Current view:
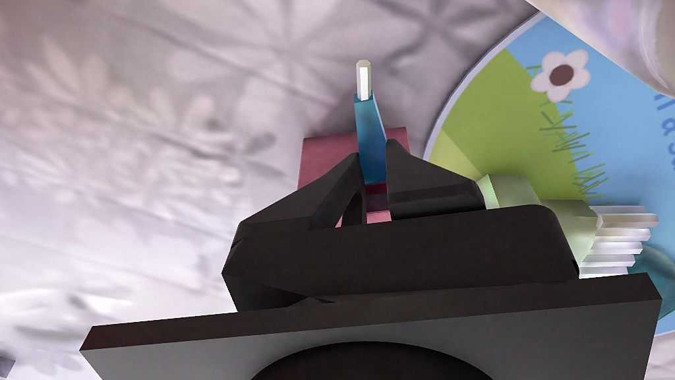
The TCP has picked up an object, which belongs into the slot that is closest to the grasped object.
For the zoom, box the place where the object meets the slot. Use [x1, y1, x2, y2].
[270, 30, 480, 240]
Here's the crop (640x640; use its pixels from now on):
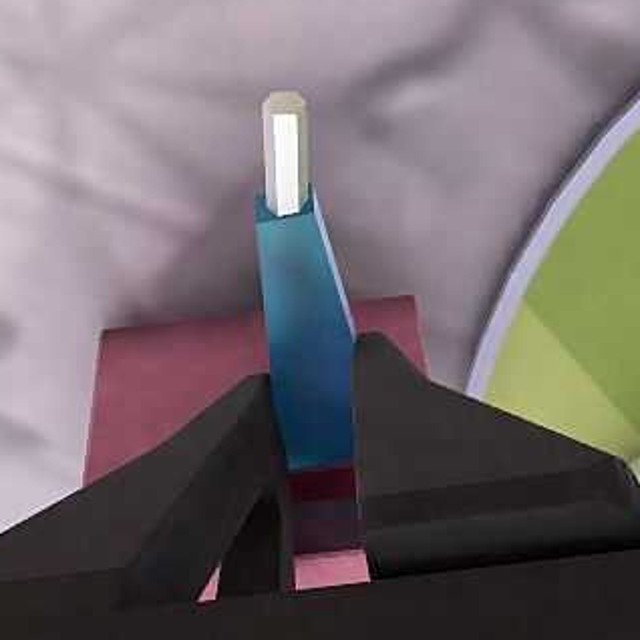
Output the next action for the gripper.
Tilt the object's back end 2° to the right and 9° further from the camera, pivoting on its leading end. Shift the object 3.8 mm nearer to the camera. Then guide it straight in.
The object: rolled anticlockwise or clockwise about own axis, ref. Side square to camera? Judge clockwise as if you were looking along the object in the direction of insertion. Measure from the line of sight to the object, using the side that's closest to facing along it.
clockwise
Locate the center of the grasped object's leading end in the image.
(332, 450)
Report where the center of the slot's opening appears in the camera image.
(338, 483)
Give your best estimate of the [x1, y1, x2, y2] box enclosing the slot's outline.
[280, 463, 398, 504]
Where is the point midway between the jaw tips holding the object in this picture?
(322, 399)
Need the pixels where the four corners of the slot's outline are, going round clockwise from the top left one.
(280, 474), (394, 463), (398, 492), (281, 504)
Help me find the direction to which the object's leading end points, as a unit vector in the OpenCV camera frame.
[0.18, 0.65, 0.74]
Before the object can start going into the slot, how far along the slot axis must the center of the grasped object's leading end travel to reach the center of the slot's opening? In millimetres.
2.3 mm
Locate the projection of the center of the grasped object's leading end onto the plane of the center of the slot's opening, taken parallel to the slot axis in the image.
(334, 464)
